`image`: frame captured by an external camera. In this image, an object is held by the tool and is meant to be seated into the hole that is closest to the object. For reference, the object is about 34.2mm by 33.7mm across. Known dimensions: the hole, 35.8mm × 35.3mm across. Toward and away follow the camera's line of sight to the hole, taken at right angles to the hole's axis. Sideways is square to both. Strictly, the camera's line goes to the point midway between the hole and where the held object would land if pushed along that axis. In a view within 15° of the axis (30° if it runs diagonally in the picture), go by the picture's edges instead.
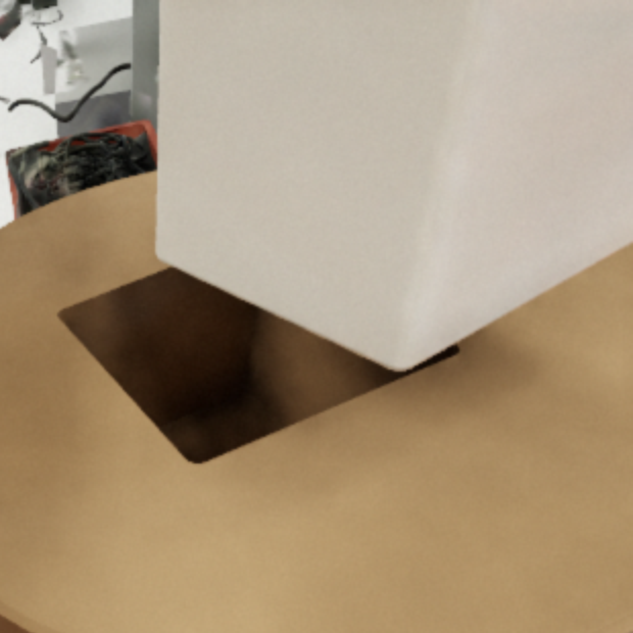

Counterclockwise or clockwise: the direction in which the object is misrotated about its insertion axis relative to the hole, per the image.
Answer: counterclockwise
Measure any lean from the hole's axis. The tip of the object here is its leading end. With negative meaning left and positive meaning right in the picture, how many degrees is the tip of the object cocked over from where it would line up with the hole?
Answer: 3°
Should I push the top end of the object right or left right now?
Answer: Right
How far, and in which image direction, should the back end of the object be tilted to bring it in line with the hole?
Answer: 3° to the right
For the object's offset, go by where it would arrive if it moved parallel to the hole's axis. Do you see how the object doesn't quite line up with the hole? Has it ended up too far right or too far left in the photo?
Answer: It's ended up too far right.
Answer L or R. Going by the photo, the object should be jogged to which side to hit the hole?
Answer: L
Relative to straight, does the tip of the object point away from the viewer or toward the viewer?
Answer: toward
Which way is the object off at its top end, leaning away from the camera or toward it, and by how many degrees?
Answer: Away from the camera, 3°
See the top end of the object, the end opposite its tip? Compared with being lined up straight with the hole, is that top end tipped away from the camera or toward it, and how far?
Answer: Away from the camera, 3 degrees.
